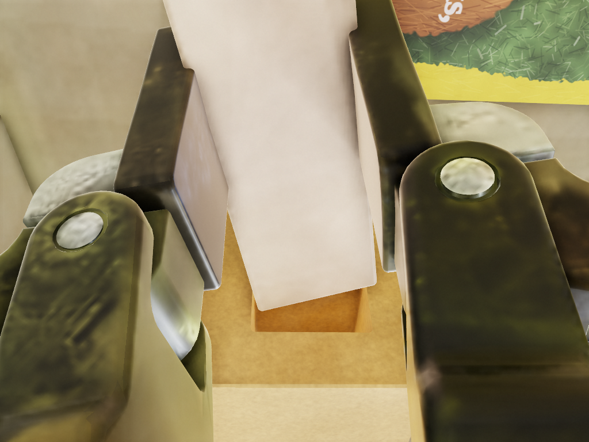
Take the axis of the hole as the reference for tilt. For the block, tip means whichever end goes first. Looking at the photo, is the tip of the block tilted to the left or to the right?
To the right.
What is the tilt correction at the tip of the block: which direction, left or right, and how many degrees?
Left, 11°
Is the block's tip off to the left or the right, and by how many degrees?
The right, 11°
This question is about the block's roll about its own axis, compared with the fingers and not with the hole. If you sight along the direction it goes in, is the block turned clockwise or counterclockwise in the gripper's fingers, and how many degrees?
Counterclockwise, 9 degrees
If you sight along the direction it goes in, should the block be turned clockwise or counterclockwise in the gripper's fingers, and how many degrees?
Clockwise, 9 degrees
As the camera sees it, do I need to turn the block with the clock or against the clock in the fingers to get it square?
with
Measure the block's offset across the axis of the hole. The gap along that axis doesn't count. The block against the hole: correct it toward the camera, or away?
toward the camera
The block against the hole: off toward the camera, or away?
away
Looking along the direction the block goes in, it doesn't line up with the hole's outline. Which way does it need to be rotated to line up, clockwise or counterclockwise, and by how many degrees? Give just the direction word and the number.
clockwise 9
